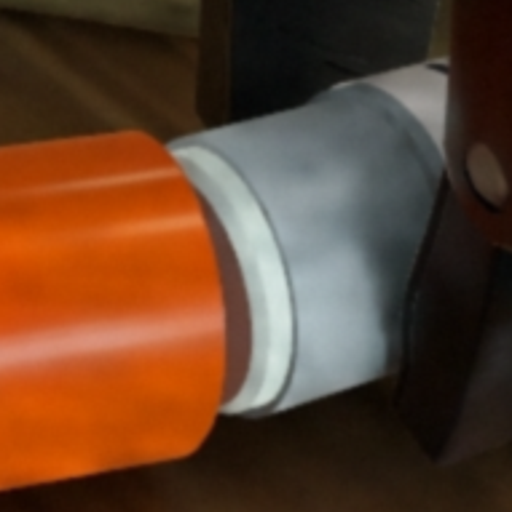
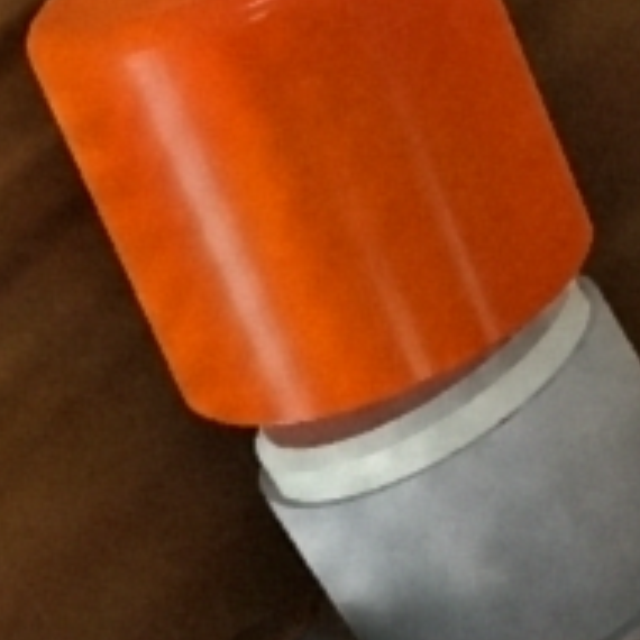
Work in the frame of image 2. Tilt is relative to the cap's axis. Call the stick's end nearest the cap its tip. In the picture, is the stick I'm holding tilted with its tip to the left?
Yes
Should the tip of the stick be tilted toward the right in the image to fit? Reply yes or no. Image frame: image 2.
yes
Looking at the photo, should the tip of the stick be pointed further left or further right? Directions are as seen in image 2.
It should be pointed further right.
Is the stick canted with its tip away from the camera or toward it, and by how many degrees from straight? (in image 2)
Tip away from the camera, 2°
